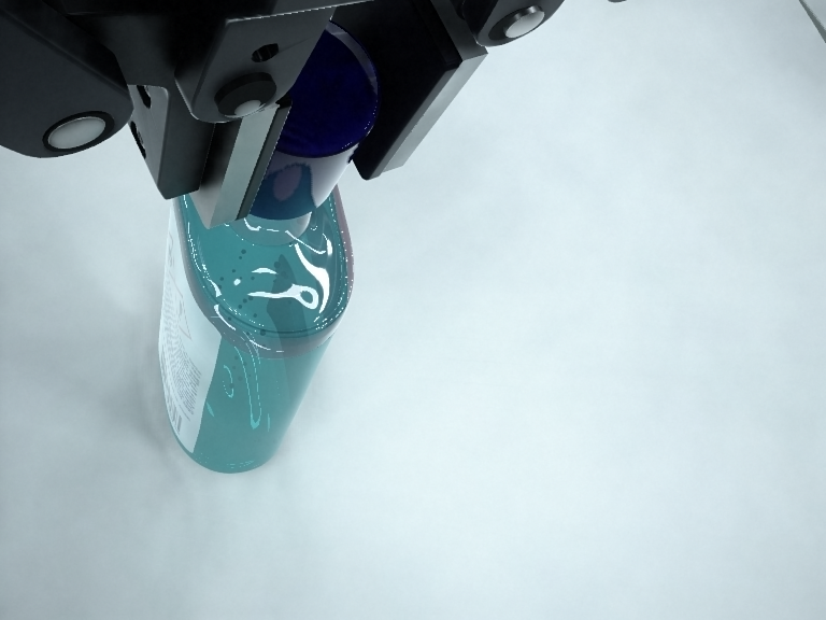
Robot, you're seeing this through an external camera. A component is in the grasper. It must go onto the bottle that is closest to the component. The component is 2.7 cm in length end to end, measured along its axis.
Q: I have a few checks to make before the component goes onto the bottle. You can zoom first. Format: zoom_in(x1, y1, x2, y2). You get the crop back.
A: zoom_in(70, 0, 470, 400)
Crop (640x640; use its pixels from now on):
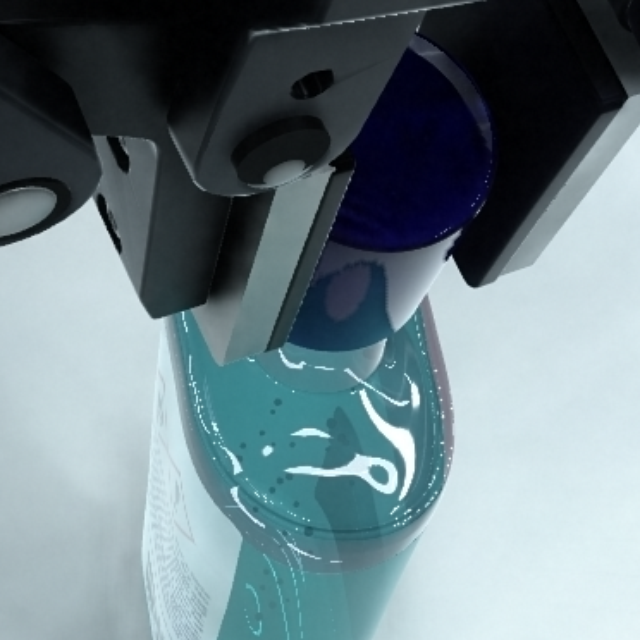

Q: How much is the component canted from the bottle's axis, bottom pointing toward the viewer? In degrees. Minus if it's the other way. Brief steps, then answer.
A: If it were straight, the component would be seen about 37° from end-on
It's seen about 26° from end-on
Its top leans 37 - 26 = 11° toward the viewer, so its bottom points away from the viewer
Answer: -11

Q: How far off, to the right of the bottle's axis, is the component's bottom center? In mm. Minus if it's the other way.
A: -1.2

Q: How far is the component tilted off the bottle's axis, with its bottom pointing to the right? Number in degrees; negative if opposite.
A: -4

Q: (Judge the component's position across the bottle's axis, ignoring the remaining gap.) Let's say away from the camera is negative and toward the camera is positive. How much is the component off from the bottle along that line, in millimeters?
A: -2.0 mm

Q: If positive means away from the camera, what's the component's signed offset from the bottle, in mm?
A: +2.0 mm

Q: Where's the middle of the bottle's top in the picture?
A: (317, 335)

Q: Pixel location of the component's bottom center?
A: (325, 254)

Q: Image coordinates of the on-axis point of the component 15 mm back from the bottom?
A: (351, 189)

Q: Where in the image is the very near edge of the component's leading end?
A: (301, 348)

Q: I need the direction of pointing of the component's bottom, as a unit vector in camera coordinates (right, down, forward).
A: [-0.31, 0.26, 0.92]

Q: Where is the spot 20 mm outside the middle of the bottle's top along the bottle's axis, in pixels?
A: (343, 228)

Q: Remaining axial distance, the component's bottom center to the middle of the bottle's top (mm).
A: 12.4 mm

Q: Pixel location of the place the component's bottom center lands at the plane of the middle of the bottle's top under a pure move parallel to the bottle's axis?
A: (310, 318)
